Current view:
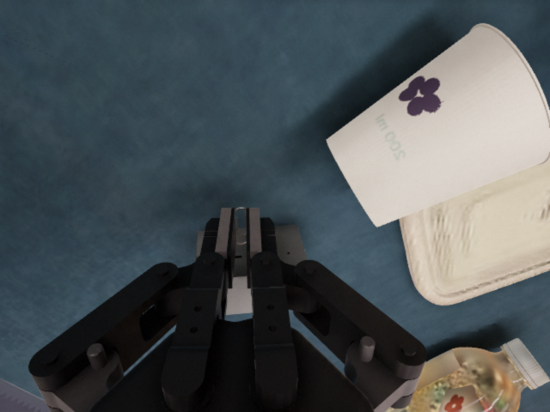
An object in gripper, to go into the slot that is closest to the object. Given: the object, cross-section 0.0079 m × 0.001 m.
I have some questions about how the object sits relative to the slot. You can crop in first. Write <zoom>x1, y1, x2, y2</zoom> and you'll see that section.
<zoom>180, 190, 280, 290</zoom>
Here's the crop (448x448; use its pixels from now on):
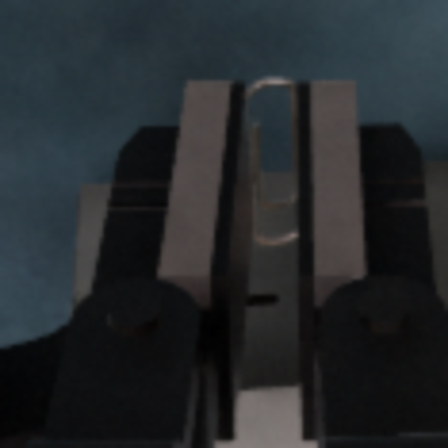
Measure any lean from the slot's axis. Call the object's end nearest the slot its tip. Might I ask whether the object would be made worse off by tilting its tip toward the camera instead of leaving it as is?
No
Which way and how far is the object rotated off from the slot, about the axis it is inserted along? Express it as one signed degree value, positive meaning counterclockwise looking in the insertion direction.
+11°
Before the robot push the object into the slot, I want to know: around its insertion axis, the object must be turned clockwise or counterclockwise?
Clockwise
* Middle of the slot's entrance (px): [243, 301]
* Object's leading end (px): [280, 242]
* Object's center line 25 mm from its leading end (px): [274, 100]
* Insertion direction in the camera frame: [-0.01, 0.83, 0.56]
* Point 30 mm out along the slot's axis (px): [231, 106]
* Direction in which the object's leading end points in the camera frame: [-0.03, 0.71, 0.71]
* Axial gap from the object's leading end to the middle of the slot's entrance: 9.7 mm
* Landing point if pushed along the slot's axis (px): [283, 301]
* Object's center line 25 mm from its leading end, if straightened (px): [272, 74]
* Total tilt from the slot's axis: 11°
